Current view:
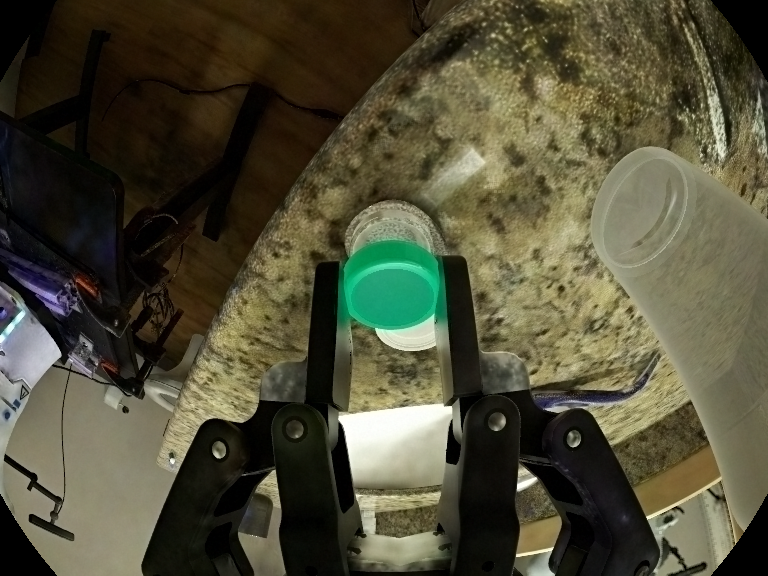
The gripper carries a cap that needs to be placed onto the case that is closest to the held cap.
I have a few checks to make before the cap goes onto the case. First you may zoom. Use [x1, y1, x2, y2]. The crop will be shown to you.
[300, 180, 460, 340]
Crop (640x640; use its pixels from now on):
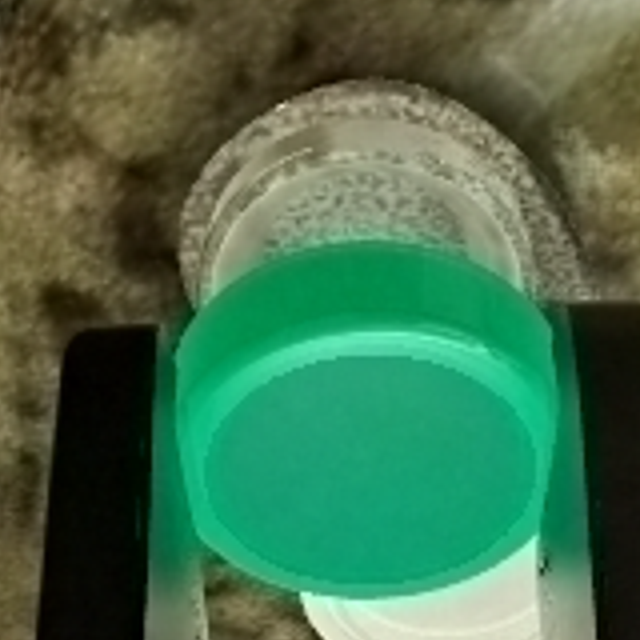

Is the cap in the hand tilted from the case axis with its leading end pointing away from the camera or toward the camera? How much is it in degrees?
toward, 4 deg

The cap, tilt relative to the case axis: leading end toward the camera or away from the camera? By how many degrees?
toward, 4 deg

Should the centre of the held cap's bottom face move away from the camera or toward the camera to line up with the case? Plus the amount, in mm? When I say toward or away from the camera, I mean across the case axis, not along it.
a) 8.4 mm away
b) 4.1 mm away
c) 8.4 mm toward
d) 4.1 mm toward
d

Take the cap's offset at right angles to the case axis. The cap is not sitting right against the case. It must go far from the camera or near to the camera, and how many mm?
Near to the camera, by 4.1 mm.

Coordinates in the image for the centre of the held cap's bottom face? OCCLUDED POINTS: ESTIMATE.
[368, 400]

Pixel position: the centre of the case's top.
[367, 300]

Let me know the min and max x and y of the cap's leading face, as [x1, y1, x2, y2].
[169, 238, 566, 530]

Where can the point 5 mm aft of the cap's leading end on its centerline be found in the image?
[369, 446]

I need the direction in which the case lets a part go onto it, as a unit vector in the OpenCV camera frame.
[0.02, -0.65, 0.76]

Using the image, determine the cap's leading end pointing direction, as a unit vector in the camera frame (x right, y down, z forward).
[0.00, -0.70, 0.71]

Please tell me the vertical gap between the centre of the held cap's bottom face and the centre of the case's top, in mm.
7.9 mm

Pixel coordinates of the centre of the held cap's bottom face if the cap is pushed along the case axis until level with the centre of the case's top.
[367, 341]

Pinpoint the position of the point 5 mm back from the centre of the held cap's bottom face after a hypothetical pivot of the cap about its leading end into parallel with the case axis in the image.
[368, 443]
